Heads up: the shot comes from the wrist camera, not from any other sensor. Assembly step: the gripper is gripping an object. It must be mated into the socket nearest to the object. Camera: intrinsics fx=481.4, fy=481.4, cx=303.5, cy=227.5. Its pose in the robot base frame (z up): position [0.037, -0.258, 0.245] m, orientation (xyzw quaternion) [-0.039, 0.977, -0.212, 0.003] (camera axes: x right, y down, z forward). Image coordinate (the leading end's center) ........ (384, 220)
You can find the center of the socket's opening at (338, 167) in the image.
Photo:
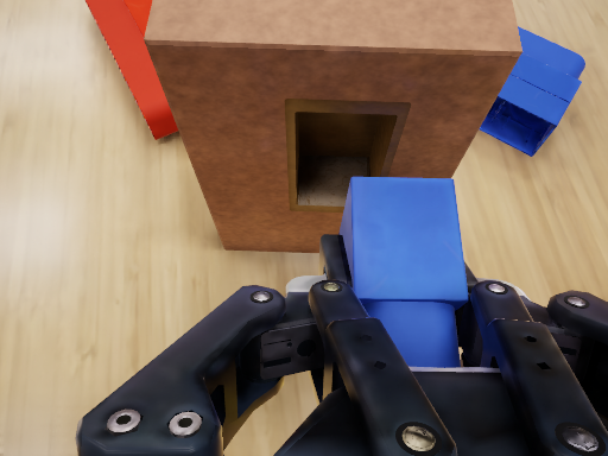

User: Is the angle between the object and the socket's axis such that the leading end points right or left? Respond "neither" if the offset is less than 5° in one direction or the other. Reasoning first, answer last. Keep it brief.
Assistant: Leading end at (384, 220)
30 mm back along its center line: (389, 301)
If it were straight, that would be at (388, 301)
The difference has a component of 1.8 px right
At about 3.03 px/mm, that's 1.8 / 3.03 = 0.6 mm
Its tail end leans asin(0.6 / 30) = 1° that way, so its leading end points left
Final answer: neither
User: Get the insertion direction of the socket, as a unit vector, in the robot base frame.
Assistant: [0.04, -1.00, 0.00]
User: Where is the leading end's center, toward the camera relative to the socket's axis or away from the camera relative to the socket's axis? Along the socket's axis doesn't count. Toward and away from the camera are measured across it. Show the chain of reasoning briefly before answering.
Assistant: Leading end at (384, 220), socket at (338, 167)
Gap along the axis ≈ 20.7 mm
Pushed straight in, it lands at (383, 171)
Its miss has a component of 5.1 px away from the camera
Scale that way ≈ 1.39 px/mm
Offset = 5.1 / 1.39 = 3.7 mm
Final answer: away
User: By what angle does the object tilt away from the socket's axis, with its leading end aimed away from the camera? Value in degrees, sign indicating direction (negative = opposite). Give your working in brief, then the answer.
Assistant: If it were straight, the object would be seen about 65° from end-on
It's seen about 66° from end-on
Its tail end leans 66 - 65 = 1° away from the camera, so its leading end points toward the camera
Final answer: -1
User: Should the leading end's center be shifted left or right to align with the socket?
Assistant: left
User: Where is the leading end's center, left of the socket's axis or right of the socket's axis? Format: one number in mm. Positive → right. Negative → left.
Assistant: +16.5
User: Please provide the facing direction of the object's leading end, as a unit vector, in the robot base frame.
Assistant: [0.06, -1.00, 0.01]
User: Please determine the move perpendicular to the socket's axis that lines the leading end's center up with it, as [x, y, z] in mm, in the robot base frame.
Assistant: [16.8, 0.7, 1.6]
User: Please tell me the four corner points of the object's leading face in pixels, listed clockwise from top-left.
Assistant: (350, 175), (454, 178), (409, 252), (334, 250)
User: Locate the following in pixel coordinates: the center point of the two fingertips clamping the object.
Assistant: (384, 263)
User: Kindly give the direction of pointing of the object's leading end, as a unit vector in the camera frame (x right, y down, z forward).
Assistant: [0.01, -0.92, 0.40]
